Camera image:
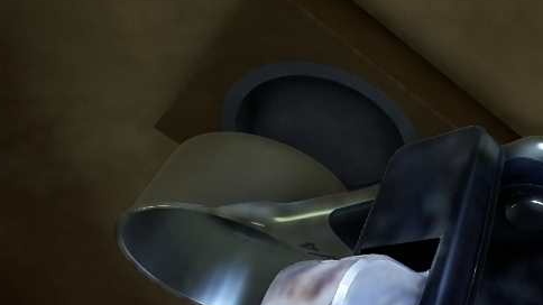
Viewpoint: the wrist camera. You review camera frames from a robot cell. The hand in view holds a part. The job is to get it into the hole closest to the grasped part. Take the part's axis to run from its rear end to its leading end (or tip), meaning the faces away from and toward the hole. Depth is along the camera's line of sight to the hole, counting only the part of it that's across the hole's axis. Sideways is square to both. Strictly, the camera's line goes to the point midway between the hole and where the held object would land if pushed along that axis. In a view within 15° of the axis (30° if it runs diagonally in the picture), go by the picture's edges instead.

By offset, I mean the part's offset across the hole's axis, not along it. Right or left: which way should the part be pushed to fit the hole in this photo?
It should be pushed to the right.

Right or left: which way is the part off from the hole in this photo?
It's off to the left.

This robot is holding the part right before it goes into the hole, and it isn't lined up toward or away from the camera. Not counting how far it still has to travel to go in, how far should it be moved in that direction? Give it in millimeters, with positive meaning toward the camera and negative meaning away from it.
-4 mm

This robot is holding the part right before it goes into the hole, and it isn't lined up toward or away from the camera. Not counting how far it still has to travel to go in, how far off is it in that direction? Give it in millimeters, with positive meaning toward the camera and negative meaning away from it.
+4 mm

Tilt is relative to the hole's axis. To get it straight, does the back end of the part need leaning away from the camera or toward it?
Toward the camera

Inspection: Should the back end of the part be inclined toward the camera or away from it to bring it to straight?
The back end should be inclined 8° toward the camera.
